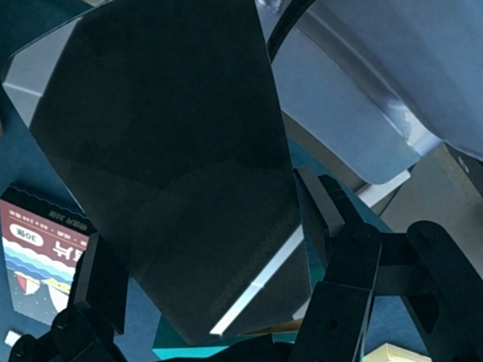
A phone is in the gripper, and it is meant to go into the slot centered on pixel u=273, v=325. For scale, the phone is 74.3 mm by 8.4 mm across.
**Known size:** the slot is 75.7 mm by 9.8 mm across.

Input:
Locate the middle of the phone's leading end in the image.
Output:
(250, 326)
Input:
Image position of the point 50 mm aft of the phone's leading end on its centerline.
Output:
(225, 272)
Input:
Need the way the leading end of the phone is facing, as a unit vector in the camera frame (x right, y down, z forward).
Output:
[0.25, 0.62, 0.75]
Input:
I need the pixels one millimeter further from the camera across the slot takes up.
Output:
1.4
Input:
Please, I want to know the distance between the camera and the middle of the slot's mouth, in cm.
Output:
19.4 cm
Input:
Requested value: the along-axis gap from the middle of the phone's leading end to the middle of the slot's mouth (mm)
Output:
8.5 mm
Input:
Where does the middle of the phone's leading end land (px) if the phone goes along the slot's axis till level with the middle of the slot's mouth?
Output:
(254, 334)
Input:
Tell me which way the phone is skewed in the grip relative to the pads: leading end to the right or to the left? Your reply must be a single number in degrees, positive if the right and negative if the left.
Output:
0
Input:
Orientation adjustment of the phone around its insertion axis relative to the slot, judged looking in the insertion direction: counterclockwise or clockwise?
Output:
clockwise
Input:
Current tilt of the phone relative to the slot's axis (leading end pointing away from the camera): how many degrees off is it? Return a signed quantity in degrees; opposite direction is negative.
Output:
4
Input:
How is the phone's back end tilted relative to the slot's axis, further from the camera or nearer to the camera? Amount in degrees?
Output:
Nearer, 4°
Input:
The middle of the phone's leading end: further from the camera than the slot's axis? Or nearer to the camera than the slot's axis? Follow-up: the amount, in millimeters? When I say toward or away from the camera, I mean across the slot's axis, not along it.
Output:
Nearer, 0.3 mm
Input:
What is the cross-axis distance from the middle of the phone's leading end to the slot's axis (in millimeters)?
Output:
12.4 mm
